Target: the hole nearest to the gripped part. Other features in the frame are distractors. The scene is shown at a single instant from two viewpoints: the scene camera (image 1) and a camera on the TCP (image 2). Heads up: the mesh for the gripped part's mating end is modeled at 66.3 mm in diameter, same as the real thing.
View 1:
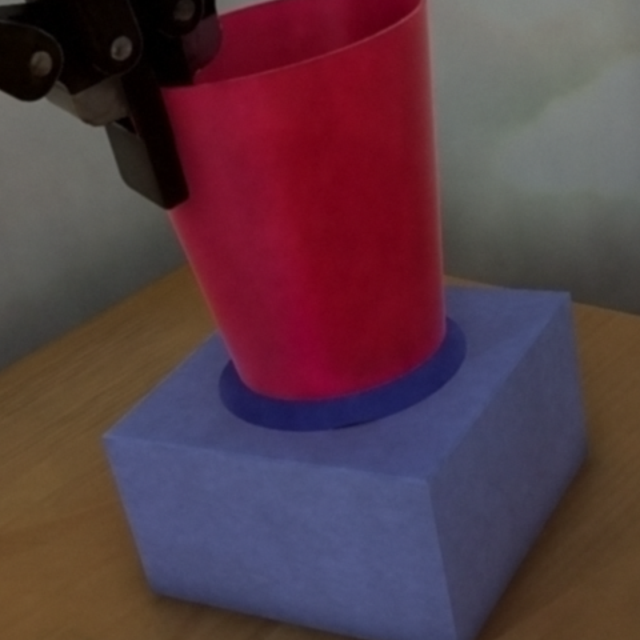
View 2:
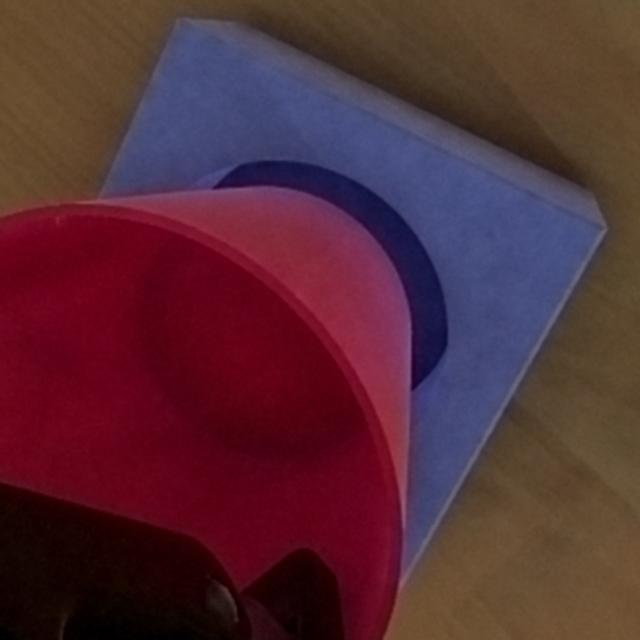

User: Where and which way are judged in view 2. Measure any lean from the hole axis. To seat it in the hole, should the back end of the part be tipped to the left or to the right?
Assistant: right
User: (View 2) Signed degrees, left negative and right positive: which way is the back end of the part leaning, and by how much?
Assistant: -2°
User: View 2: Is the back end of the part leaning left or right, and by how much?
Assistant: Left, 2°
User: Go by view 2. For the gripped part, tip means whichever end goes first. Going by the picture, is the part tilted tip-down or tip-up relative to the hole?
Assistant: tip-up
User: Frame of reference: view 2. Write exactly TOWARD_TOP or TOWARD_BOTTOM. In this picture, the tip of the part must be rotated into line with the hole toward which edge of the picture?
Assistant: TOWARD_BOTTOM
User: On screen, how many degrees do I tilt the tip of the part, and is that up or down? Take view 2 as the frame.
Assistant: 2°, down
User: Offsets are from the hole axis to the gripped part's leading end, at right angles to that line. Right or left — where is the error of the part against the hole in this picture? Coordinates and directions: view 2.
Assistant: Left
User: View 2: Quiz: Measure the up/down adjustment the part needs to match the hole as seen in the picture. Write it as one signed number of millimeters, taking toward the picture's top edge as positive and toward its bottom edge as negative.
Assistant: -0.8 mm
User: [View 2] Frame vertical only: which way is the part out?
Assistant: Toward the top
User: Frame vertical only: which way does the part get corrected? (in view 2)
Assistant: Toward the bottom
